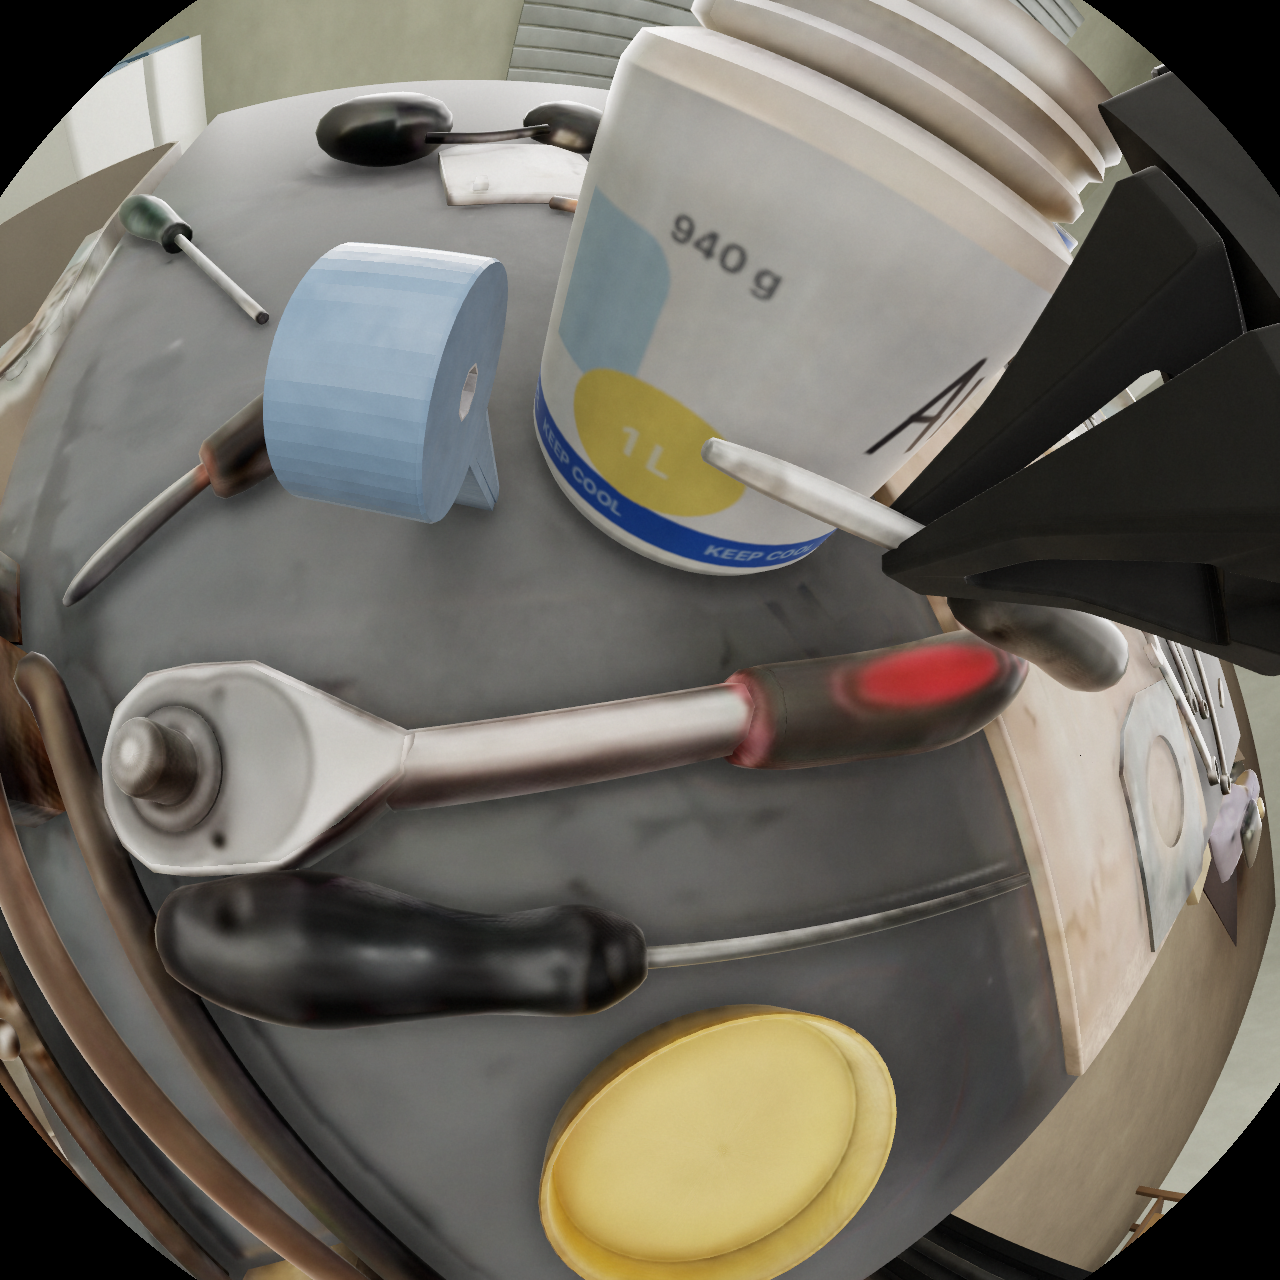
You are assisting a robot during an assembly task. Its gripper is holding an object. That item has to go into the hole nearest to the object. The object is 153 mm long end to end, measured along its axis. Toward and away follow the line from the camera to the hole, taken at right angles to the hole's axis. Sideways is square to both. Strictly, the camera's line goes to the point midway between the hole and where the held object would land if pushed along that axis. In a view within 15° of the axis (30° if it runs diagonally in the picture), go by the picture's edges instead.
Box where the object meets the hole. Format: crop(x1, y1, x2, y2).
crop(390, 140, 1020, 770)
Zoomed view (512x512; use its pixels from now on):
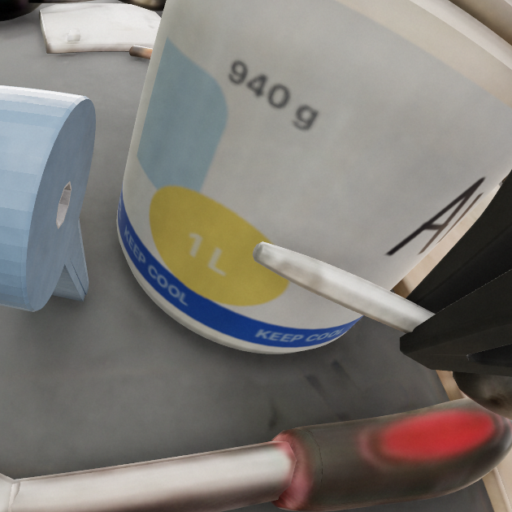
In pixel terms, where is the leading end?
(256, 250)
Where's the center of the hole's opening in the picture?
(63, 204)
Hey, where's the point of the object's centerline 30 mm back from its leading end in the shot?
(379, 306)
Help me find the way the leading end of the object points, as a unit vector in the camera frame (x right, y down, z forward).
[-0.91, -0.22, -0.36]
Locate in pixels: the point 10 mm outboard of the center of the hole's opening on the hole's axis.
(118, 216)
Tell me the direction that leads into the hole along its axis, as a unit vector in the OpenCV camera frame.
[-0.96, -0.21, -0.21]
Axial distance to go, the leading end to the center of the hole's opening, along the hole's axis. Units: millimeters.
34.6 mm
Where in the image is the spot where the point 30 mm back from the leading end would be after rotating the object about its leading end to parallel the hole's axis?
(395, 300)
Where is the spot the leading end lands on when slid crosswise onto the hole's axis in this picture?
(252, 252)
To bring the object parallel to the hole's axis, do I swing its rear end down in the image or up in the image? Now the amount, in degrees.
up, 5°
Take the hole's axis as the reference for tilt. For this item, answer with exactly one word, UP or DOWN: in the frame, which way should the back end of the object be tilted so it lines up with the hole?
UP
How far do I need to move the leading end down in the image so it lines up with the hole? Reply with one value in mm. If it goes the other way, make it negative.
0.5
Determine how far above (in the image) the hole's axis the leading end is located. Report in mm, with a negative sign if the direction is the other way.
0.5
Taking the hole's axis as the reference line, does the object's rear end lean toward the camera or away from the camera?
away
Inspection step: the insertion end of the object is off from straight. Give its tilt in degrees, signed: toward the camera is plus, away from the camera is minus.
8°
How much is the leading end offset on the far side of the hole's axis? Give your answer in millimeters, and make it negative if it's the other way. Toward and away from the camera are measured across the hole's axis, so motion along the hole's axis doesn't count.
-2.1
